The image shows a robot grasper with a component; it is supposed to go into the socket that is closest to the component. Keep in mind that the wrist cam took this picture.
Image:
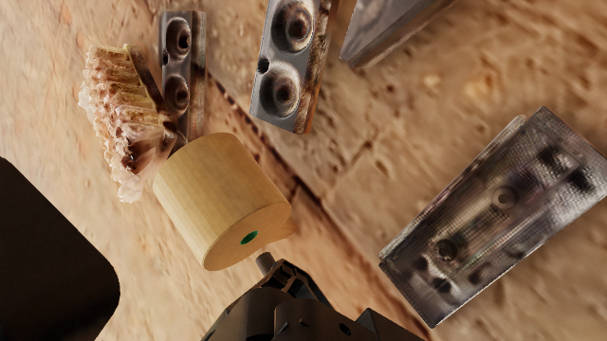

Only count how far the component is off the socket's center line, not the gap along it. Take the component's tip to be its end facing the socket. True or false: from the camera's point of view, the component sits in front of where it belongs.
False

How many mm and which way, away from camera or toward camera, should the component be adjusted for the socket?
3.4 mm toward the camera.
